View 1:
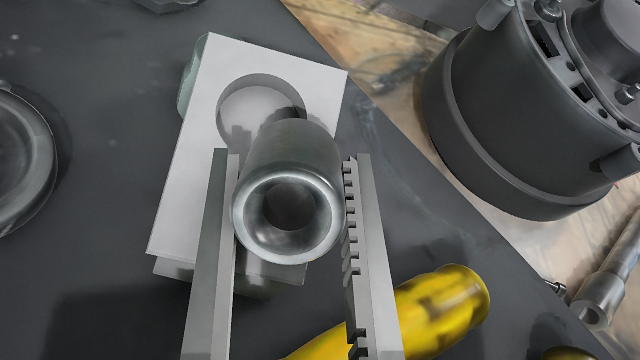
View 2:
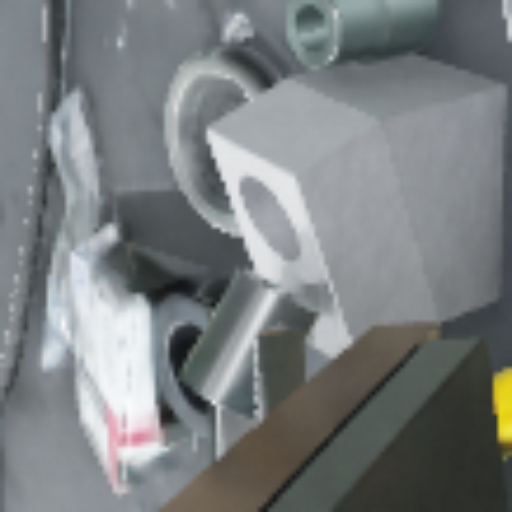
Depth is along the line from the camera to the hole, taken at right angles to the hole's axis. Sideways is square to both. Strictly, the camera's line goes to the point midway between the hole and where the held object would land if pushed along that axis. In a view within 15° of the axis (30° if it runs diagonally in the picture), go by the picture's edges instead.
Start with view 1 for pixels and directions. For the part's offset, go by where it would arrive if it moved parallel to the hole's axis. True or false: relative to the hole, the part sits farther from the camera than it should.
False
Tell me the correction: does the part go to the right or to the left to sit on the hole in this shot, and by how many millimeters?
To the left, 14.7 millimeters
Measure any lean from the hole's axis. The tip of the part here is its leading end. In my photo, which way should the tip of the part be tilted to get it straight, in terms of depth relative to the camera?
Toward the camera
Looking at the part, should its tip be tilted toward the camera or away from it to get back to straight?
toward
